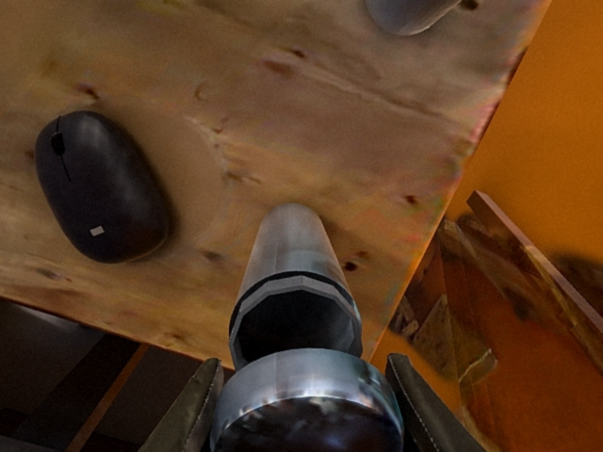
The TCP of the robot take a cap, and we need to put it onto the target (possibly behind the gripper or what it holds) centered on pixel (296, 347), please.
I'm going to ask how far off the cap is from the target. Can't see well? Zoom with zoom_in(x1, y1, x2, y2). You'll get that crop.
zoom_in(150, 182, 420, 452)
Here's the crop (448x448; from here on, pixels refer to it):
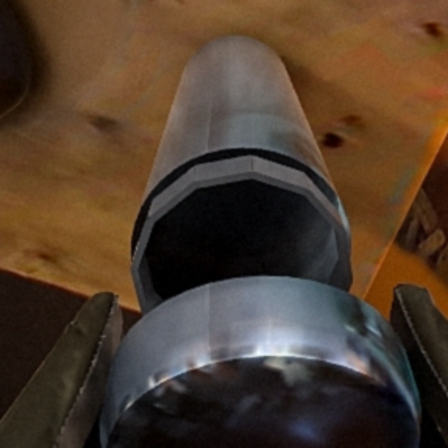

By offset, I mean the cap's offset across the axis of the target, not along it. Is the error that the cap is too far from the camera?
Yes

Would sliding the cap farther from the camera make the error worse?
Yes

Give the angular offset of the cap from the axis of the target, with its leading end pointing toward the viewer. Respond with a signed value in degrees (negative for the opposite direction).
13

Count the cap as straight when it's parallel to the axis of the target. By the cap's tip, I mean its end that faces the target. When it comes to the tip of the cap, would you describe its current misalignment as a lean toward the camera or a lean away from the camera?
Toward

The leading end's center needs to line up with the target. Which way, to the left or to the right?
left

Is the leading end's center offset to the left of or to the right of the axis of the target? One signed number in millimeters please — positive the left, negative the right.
-1.7

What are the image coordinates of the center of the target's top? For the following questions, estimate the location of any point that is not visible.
(242, 274)

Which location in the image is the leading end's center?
(258, 385)

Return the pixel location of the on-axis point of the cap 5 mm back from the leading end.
(260, 418)

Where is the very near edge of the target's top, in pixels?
(236, 172)

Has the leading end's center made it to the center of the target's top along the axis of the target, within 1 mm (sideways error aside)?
no

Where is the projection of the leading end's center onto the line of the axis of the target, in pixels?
(246, 366)

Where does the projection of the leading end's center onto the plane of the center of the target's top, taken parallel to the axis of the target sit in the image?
(252, 290)
